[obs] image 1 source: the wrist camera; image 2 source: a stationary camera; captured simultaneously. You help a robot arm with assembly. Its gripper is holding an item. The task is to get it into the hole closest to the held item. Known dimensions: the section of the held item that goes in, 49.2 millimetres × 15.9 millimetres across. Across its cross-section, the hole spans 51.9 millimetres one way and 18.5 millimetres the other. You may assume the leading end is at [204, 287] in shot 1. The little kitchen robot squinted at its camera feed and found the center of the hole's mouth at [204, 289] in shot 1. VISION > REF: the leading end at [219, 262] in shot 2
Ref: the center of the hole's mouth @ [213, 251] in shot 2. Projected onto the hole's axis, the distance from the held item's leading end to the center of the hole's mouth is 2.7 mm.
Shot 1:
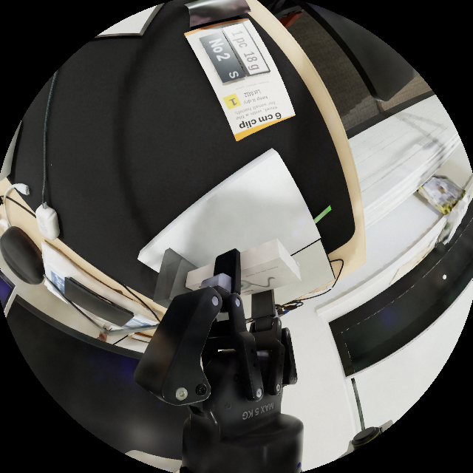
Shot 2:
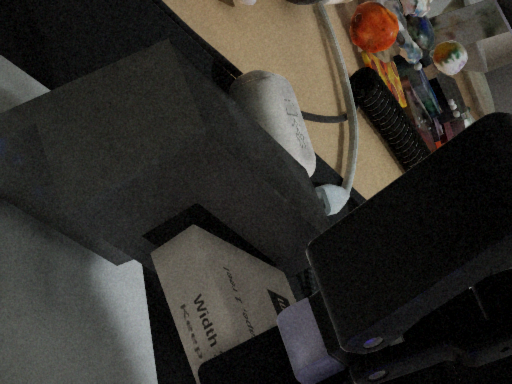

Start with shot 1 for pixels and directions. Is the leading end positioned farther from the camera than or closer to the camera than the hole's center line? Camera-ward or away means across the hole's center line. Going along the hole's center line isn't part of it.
Closer
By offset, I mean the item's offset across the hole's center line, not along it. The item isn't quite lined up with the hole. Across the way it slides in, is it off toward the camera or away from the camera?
toward
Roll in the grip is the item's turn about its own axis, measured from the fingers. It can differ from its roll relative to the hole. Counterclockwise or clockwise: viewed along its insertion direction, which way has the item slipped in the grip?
It has slipped counterclockwise in the grip.
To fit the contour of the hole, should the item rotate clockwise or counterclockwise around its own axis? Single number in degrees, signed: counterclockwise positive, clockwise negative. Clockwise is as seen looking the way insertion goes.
-6.0
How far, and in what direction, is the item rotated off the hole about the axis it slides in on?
6.0 degrees counterclockwise
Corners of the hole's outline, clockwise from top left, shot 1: [188, 270], [221, 291], [219, 306], [183, 286]
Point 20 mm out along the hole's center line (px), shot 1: [218, 286]
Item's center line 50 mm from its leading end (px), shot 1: [244, 276]
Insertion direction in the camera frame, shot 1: [-0.81, 0.36, 0.46]
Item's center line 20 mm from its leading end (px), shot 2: [241, 320]
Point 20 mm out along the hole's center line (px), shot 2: [235, 308]
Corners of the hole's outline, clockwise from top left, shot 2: [141, 235], [197, 202], [278, 265], [227, 294]
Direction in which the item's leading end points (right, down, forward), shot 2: [-0.33, -0.78, 0.53]
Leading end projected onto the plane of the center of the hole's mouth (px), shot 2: [216, 255]
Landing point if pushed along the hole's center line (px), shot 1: [202, 288]
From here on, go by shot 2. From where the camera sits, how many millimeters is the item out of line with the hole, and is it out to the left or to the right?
1 mm, to the right
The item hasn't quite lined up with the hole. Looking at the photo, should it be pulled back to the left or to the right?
It should be pulled back to the left.
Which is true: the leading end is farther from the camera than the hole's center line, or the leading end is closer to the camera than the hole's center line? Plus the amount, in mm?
Farther, 3 mm
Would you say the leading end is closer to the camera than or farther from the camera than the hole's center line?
Farther
